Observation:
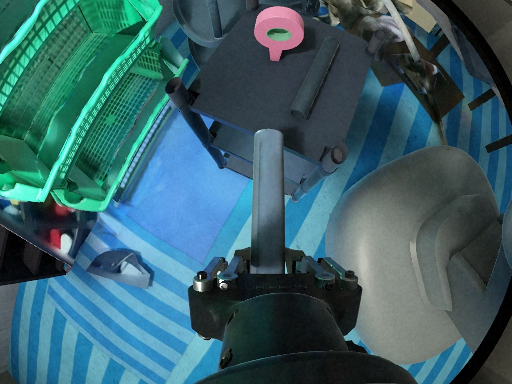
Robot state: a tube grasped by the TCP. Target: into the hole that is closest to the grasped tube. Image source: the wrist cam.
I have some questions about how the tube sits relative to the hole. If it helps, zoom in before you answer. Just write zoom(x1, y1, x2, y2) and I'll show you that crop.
zoom(120, 0, 410, 290)
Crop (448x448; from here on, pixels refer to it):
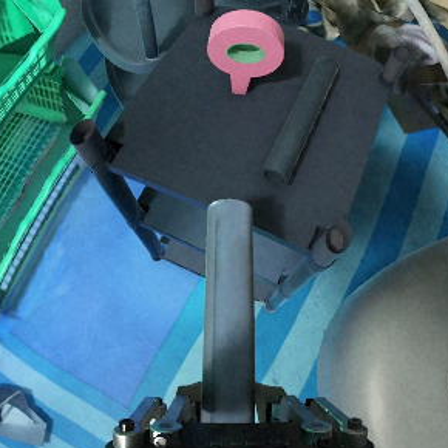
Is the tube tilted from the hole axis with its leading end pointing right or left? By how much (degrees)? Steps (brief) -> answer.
Leading end at [230, 208]
50 mm back along its center line: [229, 266]
If it were straight, that would be at [223, 272]
The difference has a component of 5.7 px right
At about 1.42 px/mm, that's 5.7 / 1.42 = 4.0 mm
Its tail end leans asin(4.0 / 50) = 5° that way, so its leading end points left
=> left, 5 deg
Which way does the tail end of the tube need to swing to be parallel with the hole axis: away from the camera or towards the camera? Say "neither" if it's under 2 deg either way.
away
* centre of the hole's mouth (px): [245, 53]
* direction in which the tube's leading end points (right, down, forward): [0.03, -0.91, 0.41]
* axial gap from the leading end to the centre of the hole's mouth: 169.2 mm
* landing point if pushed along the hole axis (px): [245, 51]
